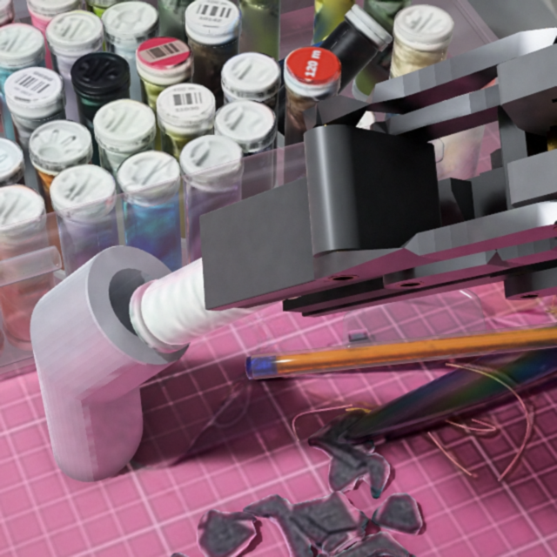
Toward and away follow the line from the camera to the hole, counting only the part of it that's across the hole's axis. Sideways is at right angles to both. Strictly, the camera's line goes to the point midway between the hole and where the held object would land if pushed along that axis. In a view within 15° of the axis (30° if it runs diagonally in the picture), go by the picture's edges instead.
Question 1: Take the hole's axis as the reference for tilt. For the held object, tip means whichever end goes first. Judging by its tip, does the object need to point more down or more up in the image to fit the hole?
down
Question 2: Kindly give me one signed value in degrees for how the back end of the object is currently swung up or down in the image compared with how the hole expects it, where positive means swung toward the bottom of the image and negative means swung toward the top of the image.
+4.1°
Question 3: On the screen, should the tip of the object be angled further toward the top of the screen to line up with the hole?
No
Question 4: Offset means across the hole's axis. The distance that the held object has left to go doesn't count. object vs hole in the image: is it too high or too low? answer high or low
low
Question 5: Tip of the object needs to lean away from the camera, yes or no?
No
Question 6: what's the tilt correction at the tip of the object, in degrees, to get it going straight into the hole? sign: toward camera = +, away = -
+5.7°
